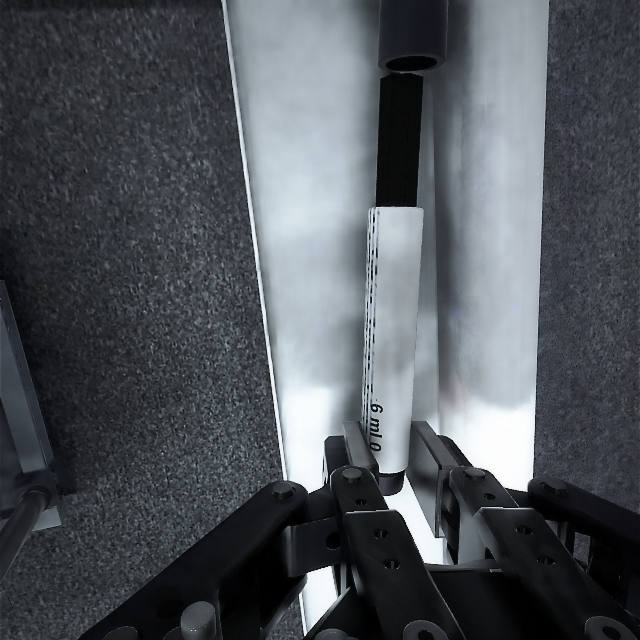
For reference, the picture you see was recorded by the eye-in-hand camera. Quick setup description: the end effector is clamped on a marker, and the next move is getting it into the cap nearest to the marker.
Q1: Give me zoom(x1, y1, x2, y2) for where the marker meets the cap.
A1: zoom(320, 30, 510, 220)
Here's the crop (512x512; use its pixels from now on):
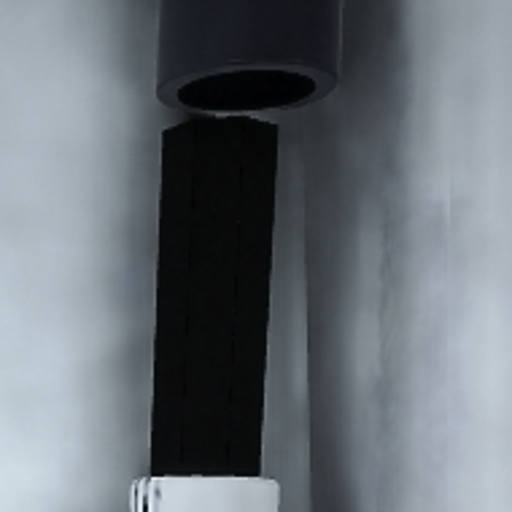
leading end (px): (220, 136)
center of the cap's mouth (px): (246, 88)
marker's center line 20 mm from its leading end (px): (211, 320)
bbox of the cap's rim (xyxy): [176, 66, 316, 107]
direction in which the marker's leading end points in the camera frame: [0.02, -0.98, -0.18]
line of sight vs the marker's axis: 72 degrees
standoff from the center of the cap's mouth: 4.1 mm
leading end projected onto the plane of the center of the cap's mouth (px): (221, 96)
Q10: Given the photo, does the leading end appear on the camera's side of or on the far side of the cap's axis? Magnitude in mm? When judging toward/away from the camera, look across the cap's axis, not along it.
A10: 2.6 mm to the far side
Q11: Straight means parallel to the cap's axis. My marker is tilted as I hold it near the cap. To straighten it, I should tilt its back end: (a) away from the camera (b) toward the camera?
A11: a
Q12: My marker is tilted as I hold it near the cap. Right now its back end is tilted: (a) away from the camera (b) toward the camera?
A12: b
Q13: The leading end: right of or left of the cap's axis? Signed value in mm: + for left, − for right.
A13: 2.6
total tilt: 4 degrees
